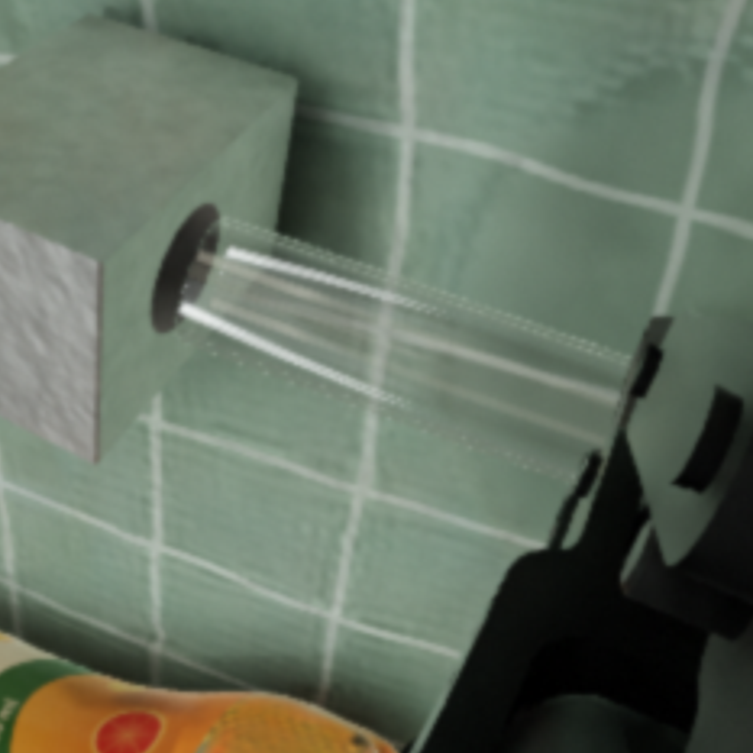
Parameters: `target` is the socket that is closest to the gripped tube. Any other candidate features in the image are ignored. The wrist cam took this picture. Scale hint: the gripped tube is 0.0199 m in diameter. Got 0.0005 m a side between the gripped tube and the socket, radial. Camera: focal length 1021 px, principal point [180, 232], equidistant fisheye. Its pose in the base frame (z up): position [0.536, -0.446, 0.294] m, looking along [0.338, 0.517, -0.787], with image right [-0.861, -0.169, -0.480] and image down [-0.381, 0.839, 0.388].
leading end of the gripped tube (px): [202, 278]
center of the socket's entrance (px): [186, 269]
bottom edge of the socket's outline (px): [160, 333]
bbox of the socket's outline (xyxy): [150, 203, 219, 333]
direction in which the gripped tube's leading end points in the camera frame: [-0.91, -0.32, 0.27]
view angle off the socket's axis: 70°
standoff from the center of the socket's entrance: 0.20 cm
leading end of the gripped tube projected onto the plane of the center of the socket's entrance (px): [191, 273]
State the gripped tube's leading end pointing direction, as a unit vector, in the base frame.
[0.99, 0.03, 0.10]
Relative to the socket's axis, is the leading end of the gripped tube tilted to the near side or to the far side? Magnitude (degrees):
5° to the near side
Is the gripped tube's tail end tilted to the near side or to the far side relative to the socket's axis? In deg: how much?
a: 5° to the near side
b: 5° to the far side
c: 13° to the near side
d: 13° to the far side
b
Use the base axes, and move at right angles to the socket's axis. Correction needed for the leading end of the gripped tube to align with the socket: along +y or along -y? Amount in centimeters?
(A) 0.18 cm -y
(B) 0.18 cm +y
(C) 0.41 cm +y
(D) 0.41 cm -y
A
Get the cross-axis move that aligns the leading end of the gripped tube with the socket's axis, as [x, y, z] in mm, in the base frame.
[0.1, -1.8, 1.9]
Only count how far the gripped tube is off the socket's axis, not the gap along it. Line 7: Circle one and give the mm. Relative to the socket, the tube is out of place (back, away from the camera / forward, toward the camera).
Back, away from the camera, 2.6 mm
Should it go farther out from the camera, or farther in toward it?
Farther in toward the camera, 2.6 mm.
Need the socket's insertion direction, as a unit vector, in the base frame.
[1.00, 0.04, 0.00]
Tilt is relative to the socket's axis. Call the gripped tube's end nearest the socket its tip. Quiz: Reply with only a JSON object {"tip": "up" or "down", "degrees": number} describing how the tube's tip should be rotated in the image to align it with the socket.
{"tip": "up", "degrees": 2}
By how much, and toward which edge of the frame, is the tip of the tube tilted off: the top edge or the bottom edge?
2° toward the bottom edge
